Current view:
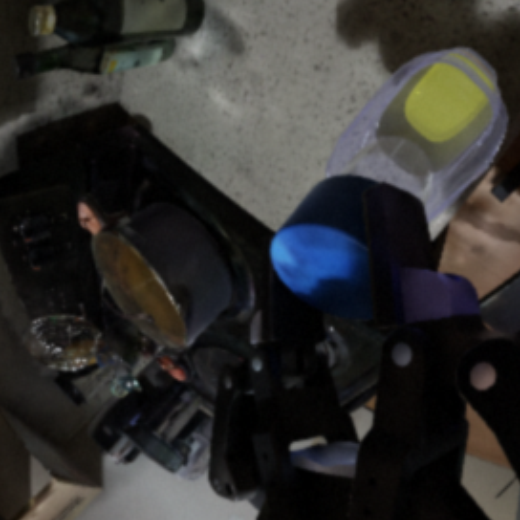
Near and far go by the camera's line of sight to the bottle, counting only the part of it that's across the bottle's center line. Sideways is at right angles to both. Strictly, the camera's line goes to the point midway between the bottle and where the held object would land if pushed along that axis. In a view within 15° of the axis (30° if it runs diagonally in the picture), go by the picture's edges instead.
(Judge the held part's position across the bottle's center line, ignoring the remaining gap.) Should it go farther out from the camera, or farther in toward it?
Farther in toward the camera, 2.4 mm.

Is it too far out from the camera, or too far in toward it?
Too far out from the camera, 2.4 mm.

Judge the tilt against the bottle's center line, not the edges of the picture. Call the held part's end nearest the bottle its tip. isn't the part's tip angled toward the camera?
yes

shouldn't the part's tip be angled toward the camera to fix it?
no

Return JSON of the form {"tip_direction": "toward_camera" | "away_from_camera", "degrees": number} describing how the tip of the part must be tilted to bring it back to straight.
{"tip_direction": "away_from_camera", "degrees": 10}
